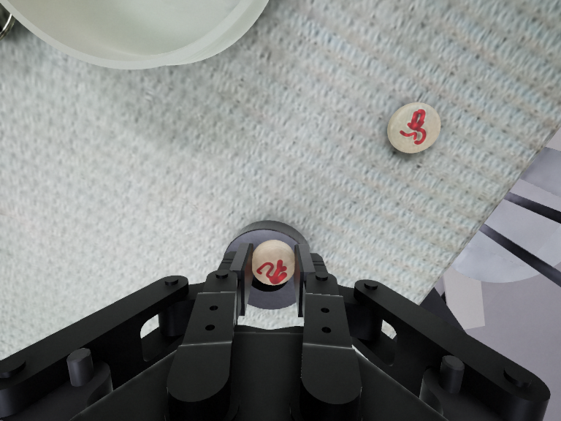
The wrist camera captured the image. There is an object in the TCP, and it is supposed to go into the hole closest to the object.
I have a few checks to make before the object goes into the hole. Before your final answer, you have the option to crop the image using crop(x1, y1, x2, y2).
crop(210, 160, 340, 290)
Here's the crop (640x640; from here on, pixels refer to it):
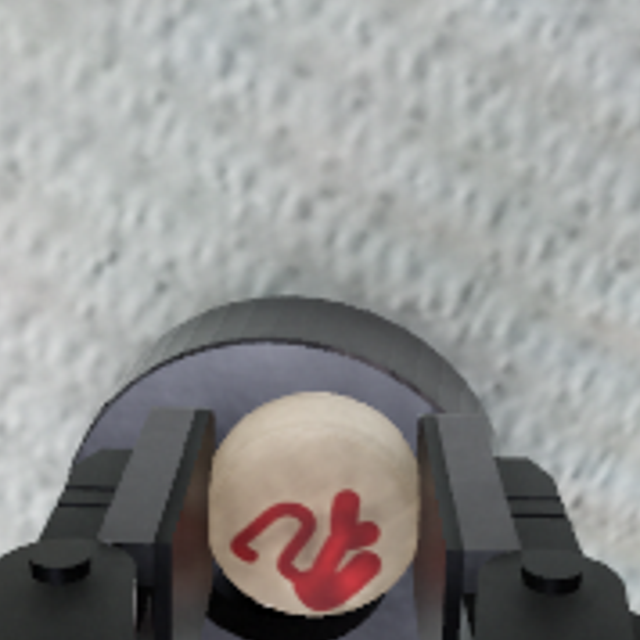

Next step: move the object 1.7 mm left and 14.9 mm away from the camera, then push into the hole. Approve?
No. Tilt the object's back end 7 degrees left, pivoting on its leading end. Then make that move, and push it straight in.
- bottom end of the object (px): (315, 480)
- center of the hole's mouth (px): (279, 549)
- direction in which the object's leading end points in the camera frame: [0.00, -0.33, 0.94]
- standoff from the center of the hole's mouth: 7.4 mm
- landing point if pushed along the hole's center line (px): (324, 452)
